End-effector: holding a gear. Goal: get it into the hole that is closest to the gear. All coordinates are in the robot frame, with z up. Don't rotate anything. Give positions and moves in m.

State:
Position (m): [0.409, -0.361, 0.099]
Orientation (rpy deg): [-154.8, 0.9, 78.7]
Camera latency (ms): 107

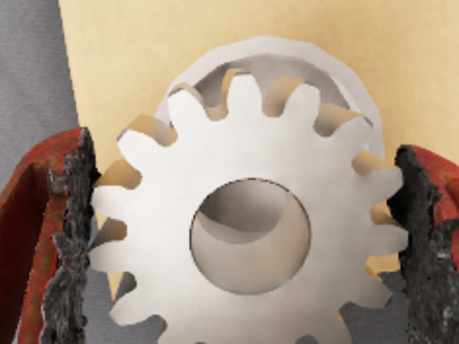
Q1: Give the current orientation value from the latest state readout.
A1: [-154.8, 0.9, 78.7]

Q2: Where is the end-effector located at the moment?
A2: [0.409, -0.361, 0.099]
